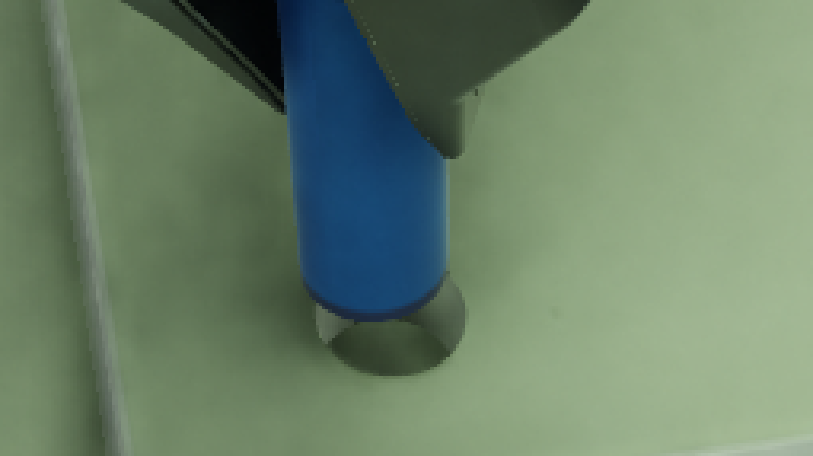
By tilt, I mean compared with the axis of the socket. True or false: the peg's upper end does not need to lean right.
false
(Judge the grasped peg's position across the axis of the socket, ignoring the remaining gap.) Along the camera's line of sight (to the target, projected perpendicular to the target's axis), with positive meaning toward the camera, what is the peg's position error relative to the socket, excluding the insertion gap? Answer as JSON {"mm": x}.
{"mm": 2.0}
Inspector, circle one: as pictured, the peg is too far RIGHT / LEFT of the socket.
Left
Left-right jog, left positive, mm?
-2.2 mm
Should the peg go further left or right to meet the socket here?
right
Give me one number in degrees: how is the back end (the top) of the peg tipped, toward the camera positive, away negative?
-3°
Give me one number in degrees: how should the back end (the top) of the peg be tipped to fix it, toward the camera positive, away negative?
+3°
